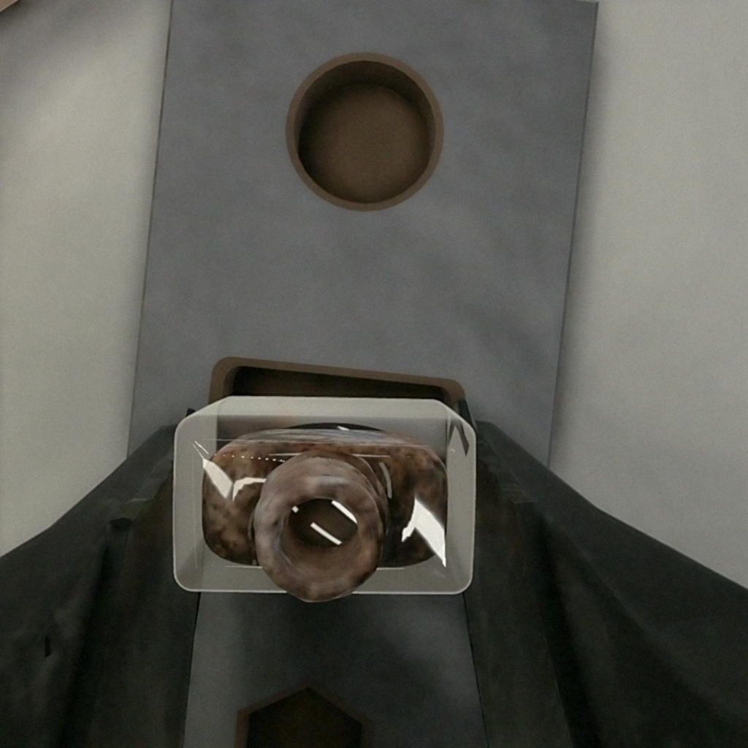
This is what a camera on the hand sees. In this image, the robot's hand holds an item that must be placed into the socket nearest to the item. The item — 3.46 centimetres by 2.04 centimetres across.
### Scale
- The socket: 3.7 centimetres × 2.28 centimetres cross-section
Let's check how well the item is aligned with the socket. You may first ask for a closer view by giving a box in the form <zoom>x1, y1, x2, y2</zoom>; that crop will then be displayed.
<zoom>100, 210, 560, 670</zoom>
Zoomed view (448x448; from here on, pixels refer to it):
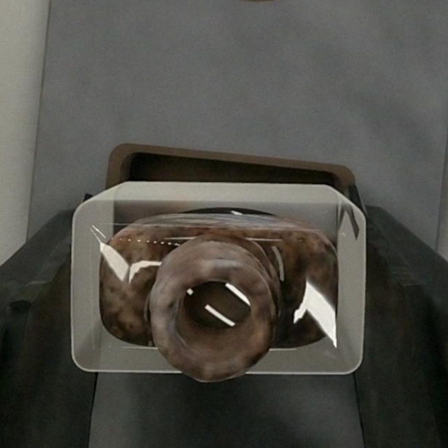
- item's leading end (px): (226, 247)
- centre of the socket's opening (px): (226, 230)
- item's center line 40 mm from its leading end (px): (215, 308)
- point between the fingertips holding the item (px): (221, 191)
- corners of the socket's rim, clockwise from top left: (121, 150), (344, 172), (330, 309), (108, 287)
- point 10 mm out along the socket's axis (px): (225, 237)
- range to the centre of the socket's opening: 13.0 cm

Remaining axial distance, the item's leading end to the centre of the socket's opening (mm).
Hard to tell when looking along the axis: probably 2 to 16 mm. A look from the side would settle it.
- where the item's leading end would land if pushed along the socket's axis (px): (227, 240)

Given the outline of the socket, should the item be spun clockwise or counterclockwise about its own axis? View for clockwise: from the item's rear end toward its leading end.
clockwise

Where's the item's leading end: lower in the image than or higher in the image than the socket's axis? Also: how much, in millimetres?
lower, 2 mm

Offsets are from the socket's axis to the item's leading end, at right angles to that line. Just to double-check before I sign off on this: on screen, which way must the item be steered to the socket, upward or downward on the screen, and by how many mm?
Upward, 2 mm

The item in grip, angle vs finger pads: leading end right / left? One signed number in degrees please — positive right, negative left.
+1

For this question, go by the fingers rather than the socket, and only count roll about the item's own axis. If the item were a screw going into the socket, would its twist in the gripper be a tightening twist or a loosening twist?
It would be a tightening twist of 2 degrees.

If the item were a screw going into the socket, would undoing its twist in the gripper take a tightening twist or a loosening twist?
It would take a loosening twist of 2 degrees.

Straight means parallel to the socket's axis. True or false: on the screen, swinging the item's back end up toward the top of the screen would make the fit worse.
False
